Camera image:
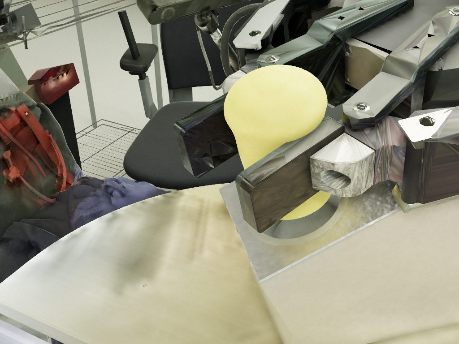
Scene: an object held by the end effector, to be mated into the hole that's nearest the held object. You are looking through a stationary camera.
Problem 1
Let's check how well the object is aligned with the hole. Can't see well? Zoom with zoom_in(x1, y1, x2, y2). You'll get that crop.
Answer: zoom_in(110, 40, 380, 310)
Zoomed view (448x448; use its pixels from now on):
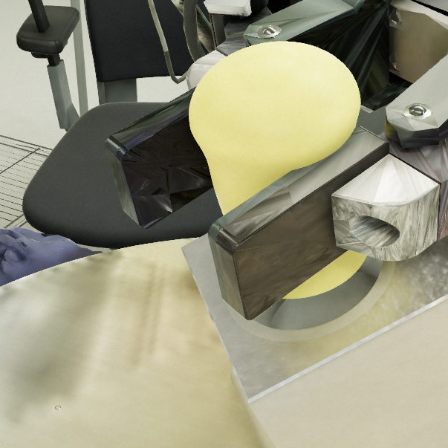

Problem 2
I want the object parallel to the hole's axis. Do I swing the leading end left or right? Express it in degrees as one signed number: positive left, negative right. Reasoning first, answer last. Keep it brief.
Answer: Leading end at (293, 240)
30 mm back along its center line: (278, 140)
If it were straight, that would be at (246, 140)
The difference has a component of 29.0 px right
At about 5.0 px/mm, that's 29.0 / 5.0 = 5.8 mm
Its back end leans asin(5.8 / 30) = 11° that way, so its leading end points left
Answer: -11

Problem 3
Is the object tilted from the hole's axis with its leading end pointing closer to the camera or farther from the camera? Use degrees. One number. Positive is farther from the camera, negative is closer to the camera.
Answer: 7

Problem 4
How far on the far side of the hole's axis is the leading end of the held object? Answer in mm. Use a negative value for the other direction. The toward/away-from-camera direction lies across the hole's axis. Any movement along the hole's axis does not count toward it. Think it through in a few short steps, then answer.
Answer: Leading end at (293, 240), hole at (307, 268)
Gap along the axis ≈ 9.5 mm
Pushed straight in, it lands at (307, 267)
Its miss has a component of 1.4 px farther from the camera
Scale that way ≈ 3.02 px/mm
Offset = 1.4 / 3.02 = 0.5 mm
Answer: 0.5

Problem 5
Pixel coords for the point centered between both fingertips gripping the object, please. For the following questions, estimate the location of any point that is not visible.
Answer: (169, 231)

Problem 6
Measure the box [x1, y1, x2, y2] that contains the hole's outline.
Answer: [236, 214, 382, 329]

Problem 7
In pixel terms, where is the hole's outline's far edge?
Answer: (285, 224)

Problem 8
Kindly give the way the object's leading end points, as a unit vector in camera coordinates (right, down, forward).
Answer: [0.18, 0.68, 0.71]

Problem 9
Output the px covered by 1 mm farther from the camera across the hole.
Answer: 3.0

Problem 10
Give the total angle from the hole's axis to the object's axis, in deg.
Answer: 13°
